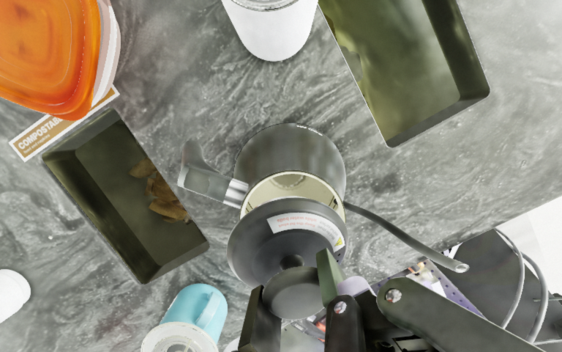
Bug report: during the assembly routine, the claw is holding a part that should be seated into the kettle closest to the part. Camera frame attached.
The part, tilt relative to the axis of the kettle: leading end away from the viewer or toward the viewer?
Toward
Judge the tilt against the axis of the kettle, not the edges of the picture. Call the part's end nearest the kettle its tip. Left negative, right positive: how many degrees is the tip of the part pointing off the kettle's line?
-7.7°
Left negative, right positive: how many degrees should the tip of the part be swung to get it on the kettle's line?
7.7°
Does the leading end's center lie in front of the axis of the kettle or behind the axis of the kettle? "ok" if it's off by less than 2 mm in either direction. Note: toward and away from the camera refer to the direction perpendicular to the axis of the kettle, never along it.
Behind
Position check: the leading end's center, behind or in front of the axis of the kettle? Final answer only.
Behind
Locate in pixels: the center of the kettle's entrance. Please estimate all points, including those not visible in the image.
(292, 222)
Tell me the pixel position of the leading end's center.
(286, 237)
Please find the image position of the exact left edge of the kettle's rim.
(242, 224)
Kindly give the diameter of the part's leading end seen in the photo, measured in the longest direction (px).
99
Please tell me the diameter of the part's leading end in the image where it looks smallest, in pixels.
74
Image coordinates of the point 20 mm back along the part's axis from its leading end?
(291, 259)
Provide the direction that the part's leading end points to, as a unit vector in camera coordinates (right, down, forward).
[-0.13, -0.46, 0.88]
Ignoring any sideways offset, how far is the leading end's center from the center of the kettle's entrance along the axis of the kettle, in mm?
14.1 mm
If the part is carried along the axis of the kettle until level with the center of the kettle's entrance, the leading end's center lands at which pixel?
(286, 228)
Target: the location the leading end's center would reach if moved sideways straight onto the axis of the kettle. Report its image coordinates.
(292, 231)
